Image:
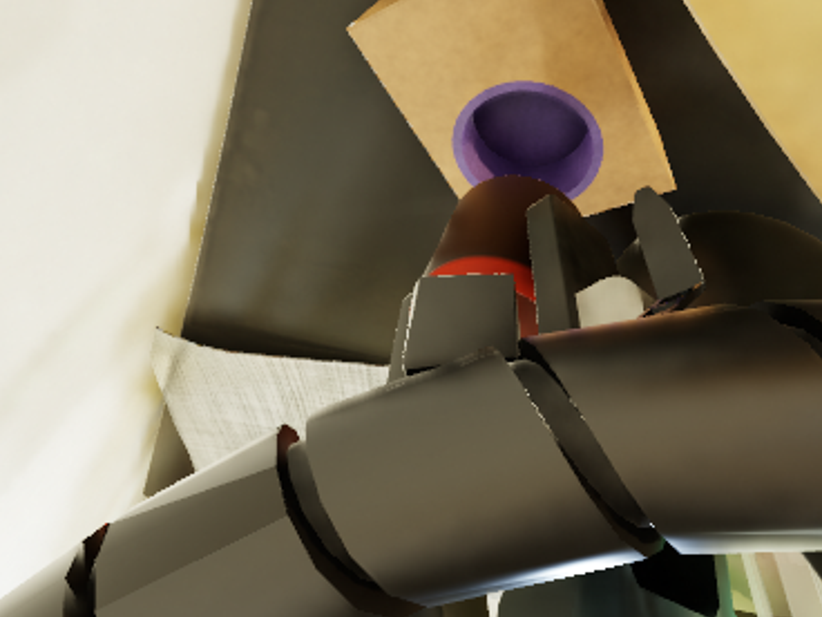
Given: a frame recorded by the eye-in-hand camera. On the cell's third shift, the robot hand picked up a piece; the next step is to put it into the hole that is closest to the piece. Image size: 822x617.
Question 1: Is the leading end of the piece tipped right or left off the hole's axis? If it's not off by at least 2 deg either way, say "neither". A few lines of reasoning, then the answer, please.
Leading end at x=518, y=238
10 mm back along its center line: x=513, y=259
If it were straight, that would be at x=515, y=264
The difference has a component of 3.1 px left
At about 3.87 px/mm, that's 3.1 / 3.87 = 0.8 mm
Its tail end leans asin(0.8 / 10) = 5° that way, so its leading end points right
=> right
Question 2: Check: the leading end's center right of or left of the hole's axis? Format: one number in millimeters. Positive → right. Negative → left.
+1.1
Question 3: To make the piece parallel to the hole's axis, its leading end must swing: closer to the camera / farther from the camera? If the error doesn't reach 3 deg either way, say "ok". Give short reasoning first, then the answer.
If it were straight, the piece would be seen about 43° from end-on
It's seen about 33° from end-on
Its tail end leans 43 - 33 = 10° closer to the camera, so its leading end points farther from the camera
=> closer
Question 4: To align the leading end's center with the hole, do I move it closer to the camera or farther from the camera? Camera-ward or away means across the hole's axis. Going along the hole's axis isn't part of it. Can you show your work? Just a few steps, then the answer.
Leading end at x=518, y=238, hole at x=525, y=150
Gap along the axis ≈ 33.4 mm
Pushed straight in, it lands at x=526, y=169
Its miss has a component of 18.3 px farther from the camera
Scale that way ≈ 2.5 px/mm
Offset = 18.3 / 2.5 = 7.3 mm
=> closer
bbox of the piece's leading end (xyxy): [451, 174, 589, 296]
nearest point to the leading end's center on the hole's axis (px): x=517, y=217
